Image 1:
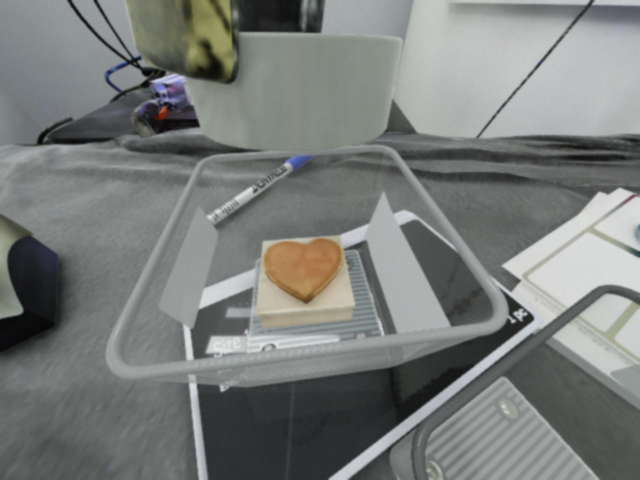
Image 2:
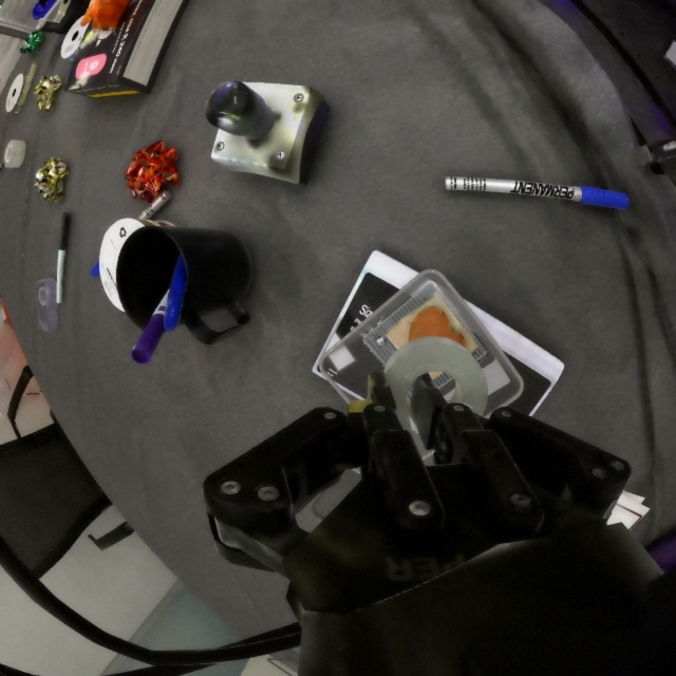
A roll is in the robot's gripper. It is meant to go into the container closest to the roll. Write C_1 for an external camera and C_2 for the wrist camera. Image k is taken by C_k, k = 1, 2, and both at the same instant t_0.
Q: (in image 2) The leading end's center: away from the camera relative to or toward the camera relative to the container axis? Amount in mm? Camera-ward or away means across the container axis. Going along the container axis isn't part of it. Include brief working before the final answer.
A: Image 2: leading end at (431, 385), container at (421, 377)
Image 1: leading end at (296, 121), container at (306, 209)
Let g be the gap along the axis, d the offset away from image 2's camera, and s the offset to the right in image 2
s ≈ 6.1 mm
In image 2 it looks 3.5 mm out along the axis: 0.36 g + 0.93 d - 0.04 s = 3.5
In image 1 it looks 27.0 mm out along the axis: 0.77 g - 0.41 d + 0.49 s = 27.0
Solving: g = 27.6 mm, d = -6.7 mm
Answer: 6.7 mm toward
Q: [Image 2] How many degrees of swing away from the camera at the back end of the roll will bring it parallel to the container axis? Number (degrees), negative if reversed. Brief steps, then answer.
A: Leading end at (431, 385)
10 mm back along its center line: (432, 391)
If it were straight, that would be at (430, 392)
The difference has a component of 1.0 px toward the camera
At about 1.81 px/mm, that's 1.0 / 1.81 = 0.6 mm
Its back end leans asin(0.6 / 10) = 3° that way, so its leading end points away from the camera
Answer: 3
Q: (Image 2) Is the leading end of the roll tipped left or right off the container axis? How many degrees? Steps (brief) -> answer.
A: Leading end at (431, 385)
10 mm back along its center line: (432, 391)
If it were straight, that would be at (430, 392)
The difference has a component of 2.1 px right
At about 1.95 px/mm, that's 2.1 / 1.95 = 1.1 mm
Its back end leans asin(1.1 / 10) = 6° that way, so its leading end points left
Answer: 6 deg left
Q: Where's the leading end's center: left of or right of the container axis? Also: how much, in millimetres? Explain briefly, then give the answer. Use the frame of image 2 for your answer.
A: Leading end at (431, 385), container at (421, 377)
Gap along the axis ≈ 27.7 mm
Pushed straight in, it lands at (431, 368)
Its miss has a component of 9.9 px right
Scale that way ≈ 1.62 px/mm
Offset = 9.9 / 1.62 = 6.1 mm
Answer: 6.1 mm right
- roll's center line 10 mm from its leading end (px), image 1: (294, 81)
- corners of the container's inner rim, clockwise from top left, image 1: (204, 156), (388, 145), (515, 319), (99, 372)
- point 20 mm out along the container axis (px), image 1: (302, 159)
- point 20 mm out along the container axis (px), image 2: (419, 390)
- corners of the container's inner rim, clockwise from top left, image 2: (316, 364), (432, 267), (525, 389), (407, 466)
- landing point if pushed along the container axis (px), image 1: (302, 195)
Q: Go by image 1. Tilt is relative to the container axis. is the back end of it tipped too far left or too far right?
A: right
